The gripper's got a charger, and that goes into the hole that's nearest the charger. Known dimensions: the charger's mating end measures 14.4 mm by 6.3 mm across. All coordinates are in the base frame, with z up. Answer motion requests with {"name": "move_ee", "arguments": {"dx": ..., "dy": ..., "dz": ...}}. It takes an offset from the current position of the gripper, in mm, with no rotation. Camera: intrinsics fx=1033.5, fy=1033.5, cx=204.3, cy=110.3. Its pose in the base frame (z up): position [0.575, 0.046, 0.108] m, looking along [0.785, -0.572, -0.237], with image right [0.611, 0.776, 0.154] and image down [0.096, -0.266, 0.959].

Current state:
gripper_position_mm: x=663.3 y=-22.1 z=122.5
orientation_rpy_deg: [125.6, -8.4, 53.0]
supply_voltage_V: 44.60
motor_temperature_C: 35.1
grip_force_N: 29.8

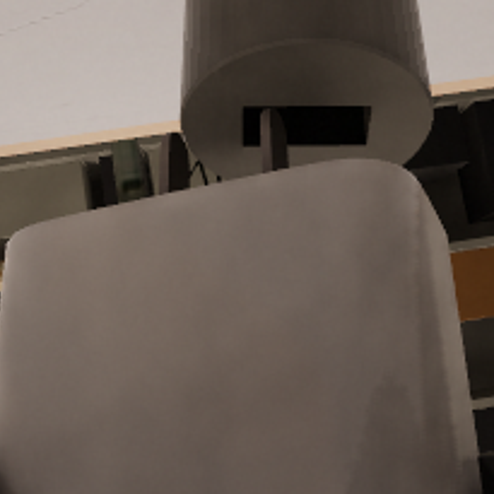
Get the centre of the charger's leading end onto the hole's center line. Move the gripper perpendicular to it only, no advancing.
{"name": "move_ee", "arguments": {"dx": 10.8, "dy": 4.6, "dz": 4.4}}
